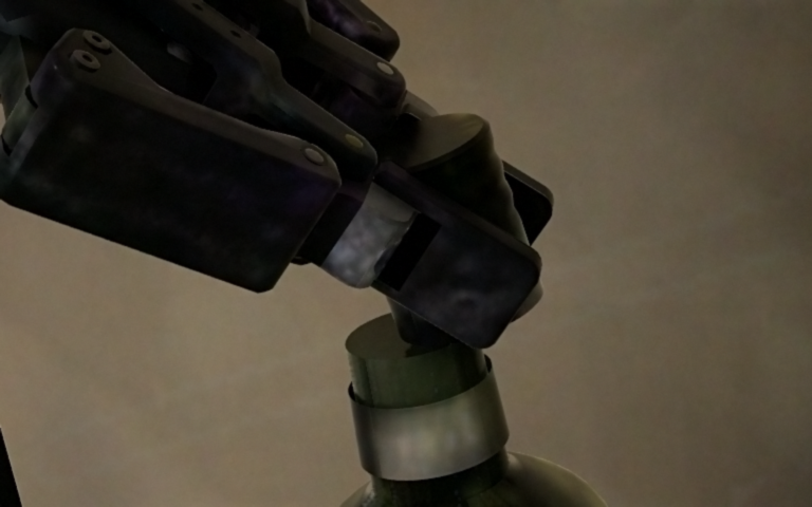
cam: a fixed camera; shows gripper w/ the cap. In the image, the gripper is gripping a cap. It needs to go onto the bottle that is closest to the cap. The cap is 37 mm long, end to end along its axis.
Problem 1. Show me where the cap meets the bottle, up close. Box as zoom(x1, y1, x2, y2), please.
zoom(330, 40, 790, 500)
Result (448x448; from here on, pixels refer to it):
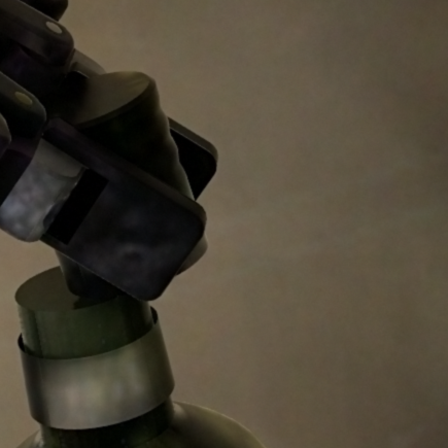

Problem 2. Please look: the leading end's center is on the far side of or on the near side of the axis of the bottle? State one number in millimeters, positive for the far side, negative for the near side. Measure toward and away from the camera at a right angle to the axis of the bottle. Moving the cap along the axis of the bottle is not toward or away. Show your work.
Leading end at [137, 263], bottle at [78, 284]
Gap along the axis ≈ 4.8 mm
Pushed straight on, it lands at [141, 284]
Its miss has a component of 13.0 px to the near side
Scale that way ≈ 1.74 px/mm
Offset = 13.0 / 1.74 = 7.5 mm
So: -7.5

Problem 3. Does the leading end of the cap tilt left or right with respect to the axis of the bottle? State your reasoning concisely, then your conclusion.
Leading end at [137, 263]
30 mm back along its center line: [93, 133]
If it were straight, that would be at [110, 128]
The difference has a component of 17.3 px left
At about 4.9 px/mm, that's 17.3 / 4.9 = 3.5 mm
Its back end leans asin(3.5 / 30) = 7° that way, so its leading end points right
So: right

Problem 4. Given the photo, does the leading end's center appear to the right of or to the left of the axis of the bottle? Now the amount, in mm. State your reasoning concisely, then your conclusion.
Leading end at [137, 263], bottle at [78, 284]
Gap along the axis ≈ 4.8 mm
Pushed straight on, it lands at [141, 284]
Its miss has a component of 62.2 px right
Scale that way ≈ 4.76 px/mm
Offset = 62.2 / 4.76 = 13.1 mm
So: 13.1 mm right
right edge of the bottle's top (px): [142, 270]
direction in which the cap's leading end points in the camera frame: [0.31, 0.89, 0.33]
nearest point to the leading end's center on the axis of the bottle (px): [73, 263]
